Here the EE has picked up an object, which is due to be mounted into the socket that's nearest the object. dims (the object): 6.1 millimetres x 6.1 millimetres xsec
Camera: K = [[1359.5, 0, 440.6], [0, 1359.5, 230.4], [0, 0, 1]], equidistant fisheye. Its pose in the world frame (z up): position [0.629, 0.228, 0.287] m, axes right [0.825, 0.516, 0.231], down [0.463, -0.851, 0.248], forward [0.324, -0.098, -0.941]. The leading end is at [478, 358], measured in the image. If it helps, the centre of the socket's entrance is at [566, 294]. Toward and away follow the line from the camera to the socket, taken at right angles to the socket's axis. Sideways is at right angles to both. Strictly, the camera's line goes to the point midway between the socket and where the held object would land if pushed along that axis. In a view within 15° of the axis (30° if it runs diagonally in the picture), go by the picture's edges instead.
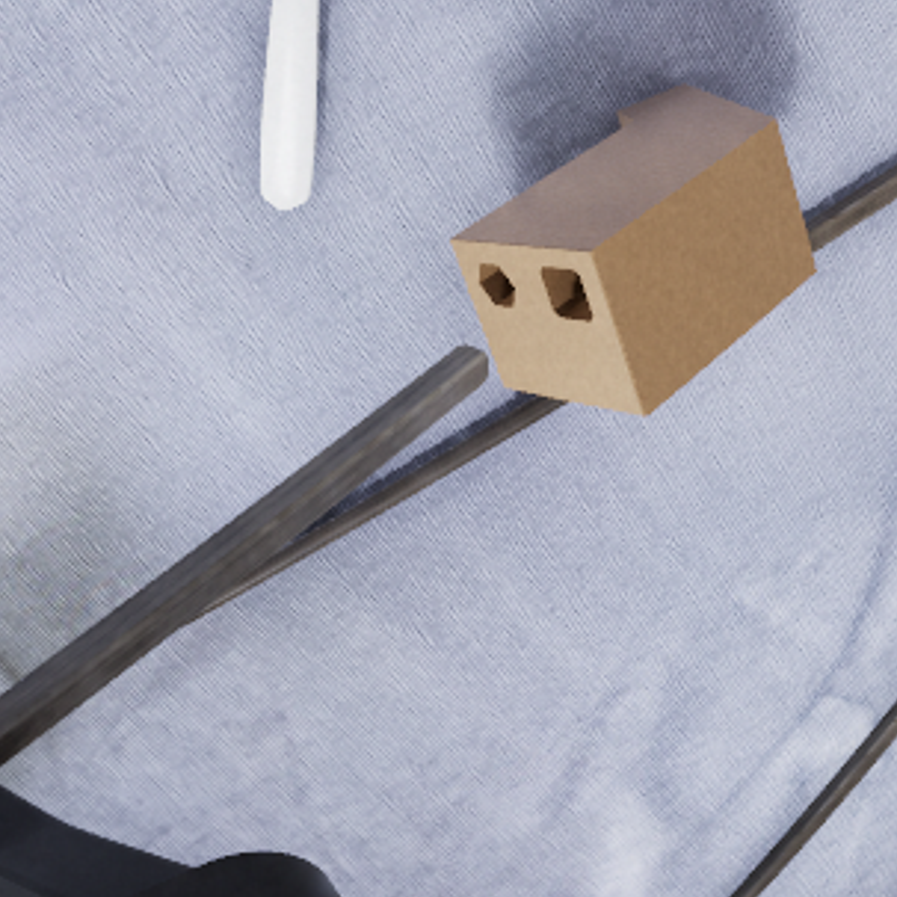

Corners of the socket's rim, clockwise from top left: [537, 265], [578, 270], [595, 322], [555, 316]
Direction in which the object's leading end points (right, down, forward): [0.59, -0.40, 0.70]
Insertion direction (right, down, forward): [0.72, -0.45, 0.53]
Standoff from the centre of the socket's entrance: 26.9 mm
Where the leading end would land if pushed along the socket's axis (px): [584, 282]
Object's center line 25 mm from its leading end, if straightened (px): [367, 437]
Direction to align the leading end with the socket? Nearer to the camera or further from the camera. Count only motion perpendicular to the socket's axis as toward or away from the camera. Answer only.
Further
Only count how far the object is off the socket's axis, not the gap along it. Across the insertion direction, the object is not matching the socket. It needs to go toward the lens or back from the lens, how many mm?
Back from the lens, 6.6 mm.
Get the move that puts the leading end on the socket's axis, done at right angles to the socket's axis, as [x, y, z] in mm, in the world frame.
[0.7, -3.9, -5.3]
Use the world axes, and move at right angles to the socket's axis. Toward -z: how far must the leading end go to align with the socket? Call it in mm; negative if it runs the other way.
5.3
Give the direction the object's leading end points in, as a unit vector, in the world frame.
[0.53, 0.57, -0.62]
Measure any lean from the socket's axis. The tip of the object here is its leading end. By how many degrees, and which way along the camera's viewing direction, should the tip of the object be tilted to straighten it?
12° toward the camera
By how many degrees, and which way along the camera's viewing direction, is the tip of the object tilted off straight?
12° away from the camera
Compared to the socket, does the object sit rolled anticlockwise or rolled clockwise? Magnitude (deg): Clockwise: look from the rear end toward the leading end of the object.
Hard to tell from this view: somewhere between 31° clockwise and 5° anticlockwise. I'd look again from closer, or from another side.
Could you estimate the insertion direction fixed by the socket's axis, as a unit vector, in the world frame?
[0.55, 0.70, -0.45]
